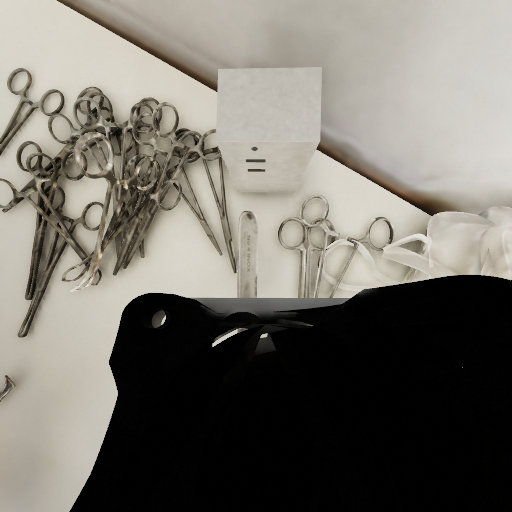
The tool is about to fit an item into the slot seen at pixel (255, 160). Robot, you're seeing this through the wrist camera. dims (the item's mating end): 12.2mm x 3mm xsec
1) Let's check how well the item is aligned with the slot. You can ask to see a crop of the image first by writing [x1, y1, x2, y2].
[170, 110, 330, 270]
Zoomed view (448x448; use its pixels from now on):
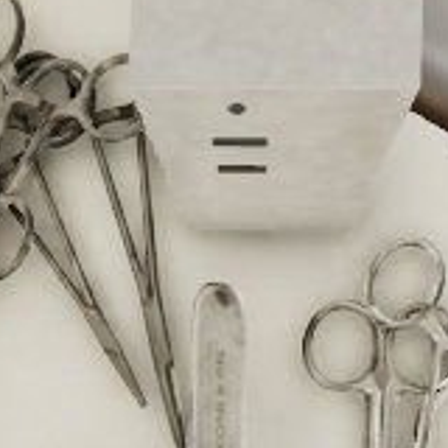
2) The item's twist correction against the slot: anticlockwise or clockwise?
The twist correction is anticlockwise.
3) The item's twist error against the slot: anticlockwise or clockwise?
The twist error is clockwise.
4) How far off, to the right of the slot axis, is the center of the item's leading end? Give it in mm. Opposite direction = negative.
-4
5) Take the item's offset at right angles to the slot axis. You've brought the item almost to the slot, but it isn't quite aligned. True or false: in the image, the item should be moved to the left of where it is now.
False
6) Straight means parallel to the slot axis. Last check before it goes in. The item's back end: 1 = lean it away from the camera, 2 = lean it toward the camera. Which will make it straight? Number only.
1
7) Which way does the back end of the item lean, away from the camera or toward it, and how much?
Toward the camera, 4 degrees.
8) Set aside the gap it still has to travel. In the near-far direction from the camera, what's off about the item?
It's too near the camera.
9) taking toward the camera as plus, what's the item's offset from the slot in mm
+3 mm
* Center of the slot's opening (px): [239, 142]
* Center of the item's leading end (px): [219, 284]
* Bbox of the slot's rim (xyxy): [210, 137, 267, 147]
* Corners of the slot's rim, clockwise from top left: [210, 137], [267, 137], [267, 147], [212, 146]
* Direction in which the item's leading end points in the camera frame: [0.01, -1.00, 0.09]
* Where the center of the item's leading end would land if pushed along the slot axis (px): [223, 135]
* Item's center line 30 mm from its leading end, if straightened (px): [215, 416]
